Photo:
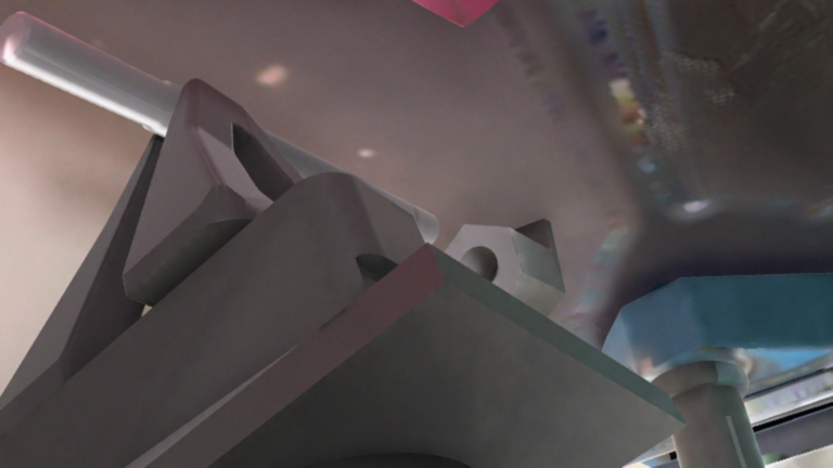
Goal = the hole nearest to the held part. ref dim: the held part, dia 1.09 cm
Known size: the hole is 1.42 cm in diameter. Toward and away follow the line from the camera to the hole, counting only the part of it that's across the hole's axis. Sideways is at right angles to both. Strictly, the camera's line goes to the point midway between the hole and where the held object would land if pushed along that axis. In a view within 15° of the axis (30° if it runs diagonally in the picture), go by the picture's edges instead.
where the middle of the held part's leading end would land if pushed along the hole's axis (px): [464, 249]
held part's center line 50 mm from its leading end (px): [321, 182]
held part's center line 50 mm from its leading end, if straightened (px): [319, 181]

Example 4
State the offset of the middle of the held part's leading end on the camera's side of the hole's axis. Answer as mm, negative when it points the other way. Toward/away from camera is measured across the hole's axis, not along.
-7

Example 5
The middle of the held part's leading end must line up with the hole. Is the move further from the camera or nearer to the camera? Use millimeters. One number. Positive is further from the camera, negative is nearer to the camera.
-7
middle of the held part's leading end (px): [424, 231]
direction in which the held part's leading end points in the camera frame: [0.53, 0.24, 0.81]

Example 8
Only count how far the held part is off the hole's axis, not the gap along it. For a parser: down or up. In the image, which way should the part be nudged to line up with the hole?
down

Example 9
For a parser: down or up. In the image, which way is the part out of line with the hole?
up
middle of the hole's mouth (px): [477, 268]

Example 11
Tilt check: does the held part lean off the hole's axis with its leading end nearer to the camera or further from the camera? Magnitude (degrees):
further, 1°

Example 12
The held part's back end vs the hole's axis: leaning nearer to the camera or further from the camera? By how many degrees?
nearer, 1°
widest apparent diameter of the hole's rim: 45 px
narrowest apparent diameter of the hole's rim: 39 px
